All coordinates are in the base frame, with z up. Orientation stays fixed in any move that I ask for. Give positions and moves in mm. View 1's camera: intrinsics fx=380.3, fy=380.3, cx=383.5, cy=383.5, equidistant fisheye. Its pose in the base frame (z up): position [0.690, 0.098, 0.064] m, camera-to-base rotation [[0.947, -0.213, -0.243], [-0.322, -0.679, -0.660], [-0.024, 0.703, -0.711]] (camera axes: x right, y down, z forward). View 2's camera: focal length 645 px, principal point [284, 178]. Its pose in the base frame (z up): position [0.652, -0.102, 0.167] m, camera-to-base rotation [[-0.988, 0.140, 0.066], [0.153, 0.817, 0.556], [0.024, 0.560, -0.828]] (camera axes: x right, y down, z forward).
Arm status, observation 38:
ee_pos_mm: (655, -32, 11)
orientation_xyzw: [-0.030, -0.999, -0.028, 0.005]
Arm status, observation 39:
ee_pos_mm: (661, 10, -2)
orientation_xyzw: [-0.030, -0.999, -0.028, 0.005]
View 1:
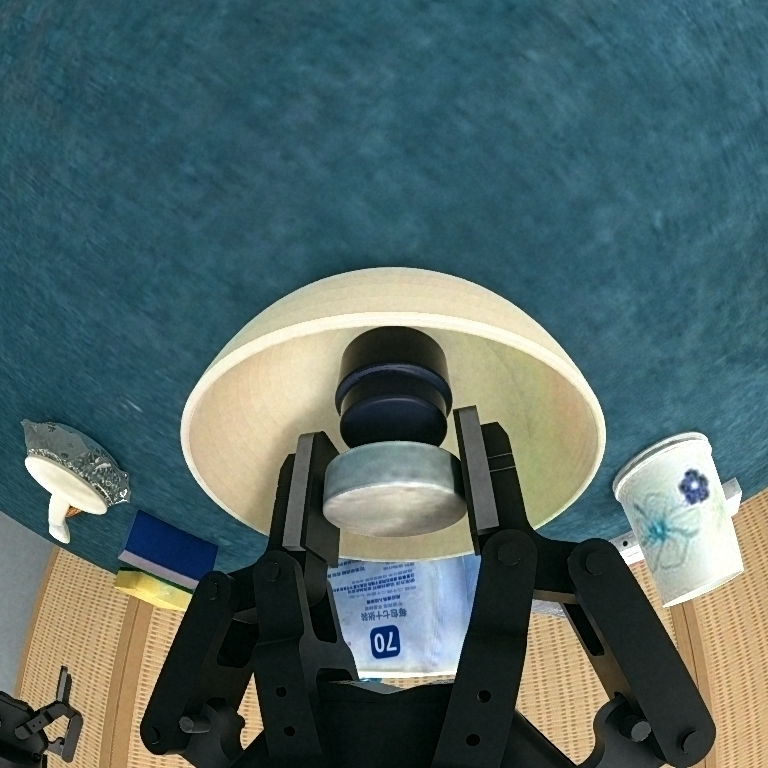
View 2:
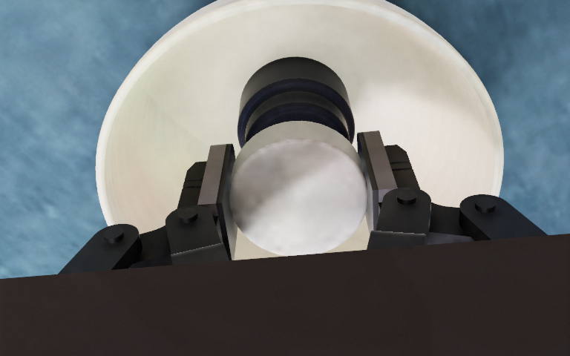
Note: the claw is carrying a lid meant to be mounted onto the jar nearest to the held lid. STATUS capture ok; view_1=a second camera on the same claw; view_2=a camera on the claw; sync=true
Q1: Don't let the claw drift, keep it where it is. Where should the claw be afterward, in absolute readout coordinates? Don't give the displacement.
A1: (661, 10, -2)
